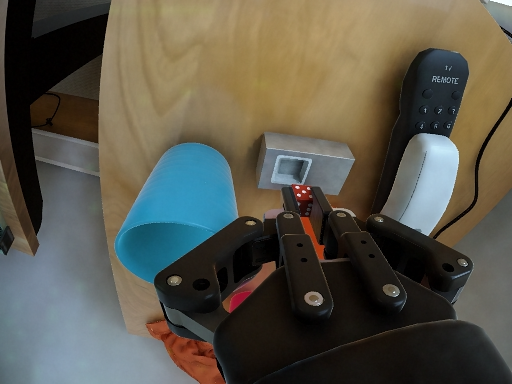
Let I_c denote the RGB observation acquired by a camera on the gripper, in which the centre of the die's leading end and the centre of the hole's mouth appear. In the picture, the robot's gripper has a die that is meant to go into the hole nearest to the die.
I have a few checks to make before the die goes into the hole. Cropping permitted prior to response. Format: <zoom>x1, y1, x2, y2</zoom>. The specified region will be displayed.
<zoom>250, 130, 350, 230</zoom>
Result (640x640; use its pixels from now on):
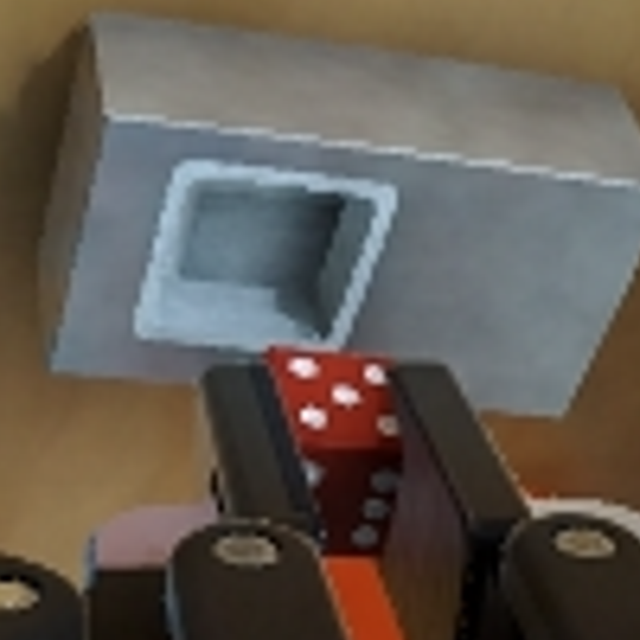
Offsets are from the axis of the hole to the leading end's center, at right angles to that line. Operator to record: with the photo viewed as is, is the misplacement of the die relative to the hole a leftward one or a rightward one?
Rightward
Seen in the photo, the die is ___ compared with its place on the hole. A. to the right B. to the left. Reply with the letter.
A
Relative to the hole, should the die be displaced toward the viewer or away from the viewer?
Toward the viewer
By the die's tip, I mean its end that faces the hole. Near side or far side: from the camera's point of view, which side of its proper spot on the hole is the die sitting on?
Far side
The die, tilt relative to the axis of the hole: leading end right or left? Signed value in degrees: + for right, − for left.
+1.9
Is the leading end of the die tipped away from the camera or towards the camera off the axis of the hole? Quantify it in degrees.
4.4 degrees away
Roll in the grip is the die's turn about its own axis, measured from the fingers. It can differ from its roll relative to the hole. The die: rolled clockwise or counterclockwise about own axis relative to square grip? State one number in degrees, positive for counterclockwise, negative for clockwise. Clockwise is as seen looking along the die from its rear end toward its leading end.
-6.8
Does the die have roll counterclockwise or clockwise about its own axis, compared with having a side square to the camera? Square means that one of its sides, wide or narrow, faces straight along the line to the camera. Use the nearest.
Clockwise
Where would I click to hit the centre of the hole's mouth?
(263, 263)
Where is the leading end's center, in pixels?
(318, 404)
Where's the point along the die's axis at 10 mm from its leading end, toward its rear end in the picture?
(331, 469)
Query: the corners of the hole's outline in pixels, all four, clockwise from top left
(190, 174), (381, 197), (328, 344), (149, 327)
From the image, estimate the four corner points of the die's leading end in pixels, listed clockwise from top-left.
(262, 339), (407, 355), (370, 465), (233, 452)
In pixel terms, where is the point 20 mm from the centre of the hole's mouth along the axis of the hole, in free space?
(292, 387)
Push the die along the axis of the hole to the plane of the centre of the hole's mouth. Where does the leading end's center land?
(291, 294)
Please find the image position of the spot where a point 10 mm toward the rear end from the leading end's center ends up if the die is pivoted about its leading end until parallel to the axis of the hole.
(335, 473)
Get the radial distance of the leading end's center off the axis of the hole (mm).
5.9
